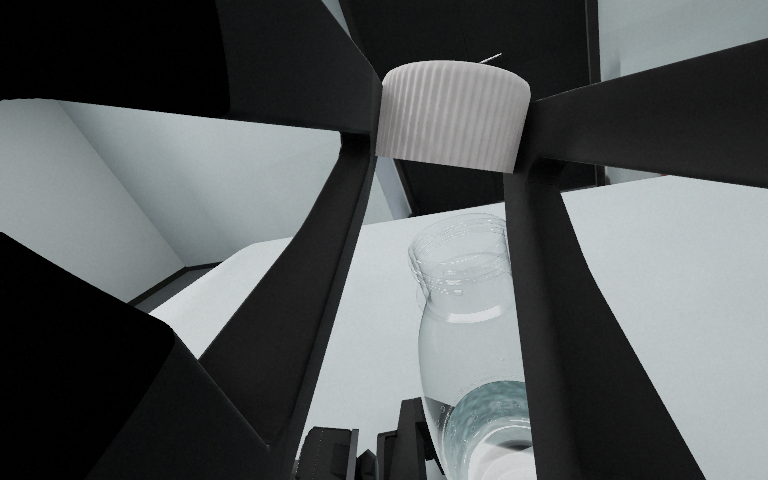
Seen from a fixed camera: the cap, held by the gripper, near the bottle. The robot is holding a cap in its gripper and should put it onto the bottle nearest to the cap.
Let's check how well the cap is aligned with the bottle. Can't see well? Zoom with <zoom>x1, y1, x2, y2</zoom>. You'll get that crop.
<zoom>250, 30, 600, 380</zoom>
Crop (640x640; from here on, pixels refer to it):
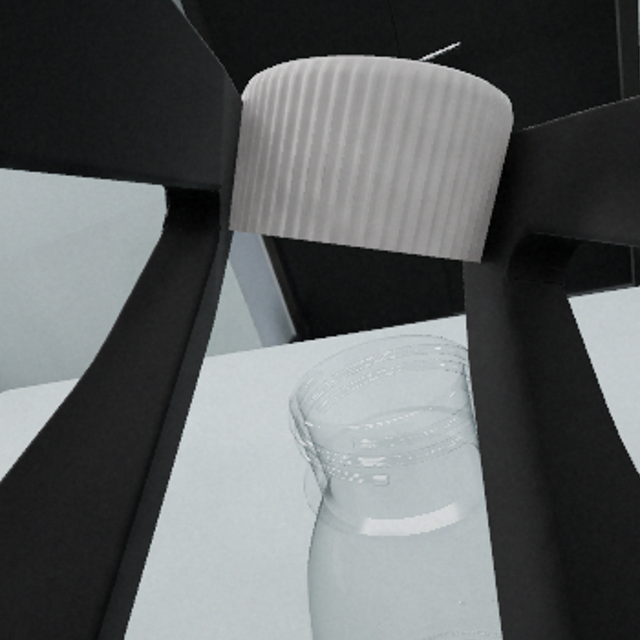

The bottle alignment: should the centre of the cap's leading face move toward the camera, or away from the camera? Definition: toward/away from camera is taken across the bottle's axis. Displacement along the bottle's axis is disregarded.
Away

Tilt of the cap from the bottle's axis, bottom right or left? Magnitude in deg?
26.0 degrees left

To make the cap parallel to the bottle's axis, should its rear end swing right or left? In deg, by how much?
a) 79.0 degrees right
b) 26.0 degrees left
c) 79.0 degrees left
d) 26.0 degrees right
b

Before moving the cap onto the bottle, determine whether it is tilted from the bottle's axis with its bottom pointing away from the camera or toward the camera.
Toward

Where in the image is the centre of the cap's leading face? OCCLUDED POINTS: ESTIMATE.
(348, 245)

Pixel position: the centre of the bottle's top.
(375, 376)

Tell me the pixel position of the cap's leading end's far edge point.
(337, 243)

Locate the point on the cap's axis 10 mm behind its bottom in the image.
(362, 161)

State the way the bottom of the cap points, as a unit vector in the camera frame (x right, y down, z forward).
[-0.12, 0.95, 0.28]

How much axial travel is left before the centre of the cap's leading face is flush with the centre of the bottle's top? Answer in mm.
20.6 mm

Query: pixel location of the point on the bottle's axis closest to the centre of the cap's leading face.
(337, 244)

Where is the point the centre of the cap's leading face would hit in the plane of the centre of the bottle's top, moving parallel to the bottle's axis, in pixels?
(386, 382)

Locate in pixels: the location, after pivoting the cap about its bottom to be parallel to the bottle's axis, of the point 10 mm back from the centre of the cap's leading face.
(325, 165)

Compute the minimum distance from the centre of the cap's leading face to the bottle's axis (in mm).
3.1
